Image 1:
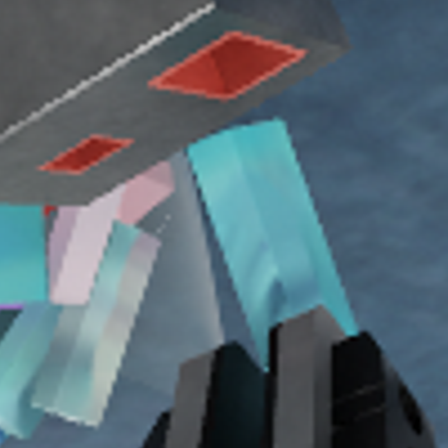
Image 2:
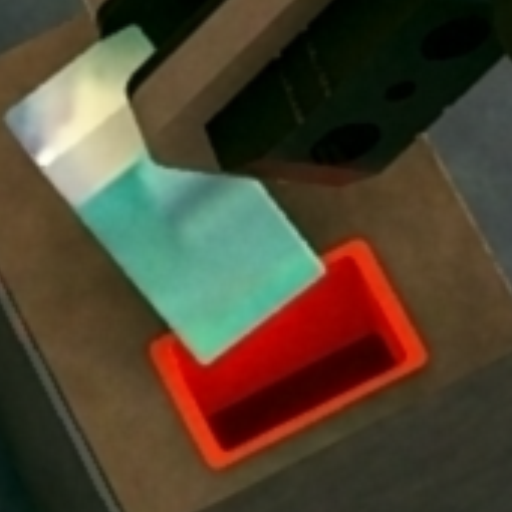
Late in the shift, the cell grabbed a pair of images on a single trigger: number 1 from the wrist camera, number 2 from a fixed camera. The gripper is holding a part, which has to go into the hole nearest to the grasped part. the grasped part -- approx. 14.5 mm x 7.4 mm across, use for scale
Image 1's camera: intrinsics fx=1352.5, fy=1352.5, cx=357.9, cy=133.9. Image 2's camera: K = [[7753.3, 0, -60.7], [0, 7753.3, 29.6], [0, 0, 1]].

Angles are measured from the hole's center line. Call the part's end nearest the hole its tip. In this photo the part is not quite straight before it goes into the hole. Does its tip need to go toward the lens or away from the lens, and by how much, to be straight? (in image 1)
Away from the lens, 11°
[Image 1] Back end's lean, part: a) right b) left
b
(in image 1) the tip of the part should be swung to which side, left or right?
left
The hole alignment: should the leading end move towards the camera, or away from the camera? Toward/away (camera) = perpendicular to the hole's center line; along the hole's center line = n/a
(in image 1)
towards
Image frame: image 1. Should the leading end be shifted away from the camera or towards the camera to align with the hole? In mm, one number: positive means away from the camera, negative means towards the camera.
-2.6
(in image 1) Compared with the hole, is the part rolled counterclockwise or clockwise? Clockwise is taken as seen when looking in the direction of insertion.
counterclockwise
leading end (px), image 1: (234, 131)
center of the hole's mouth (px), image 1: (230, 67)
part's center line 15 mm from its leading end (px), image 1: (271, 234)
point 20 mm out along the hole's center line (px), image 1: (287, 199)
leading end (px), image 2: (246, 294)
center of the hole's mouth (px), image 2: (287, 353)
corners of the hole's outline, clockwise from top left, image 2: (166, 346), (351, 252), (410, 359), (223, 454)
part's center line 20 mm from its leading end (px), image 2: (171, 200)
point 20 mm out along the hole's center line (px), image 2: (255, 269)
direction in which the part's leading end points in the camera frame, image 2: [0.37, 0.46, 0.81]
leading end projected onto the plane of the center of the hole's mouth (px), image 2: (259, 326)
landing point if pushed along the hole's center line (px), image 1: (213, 81)
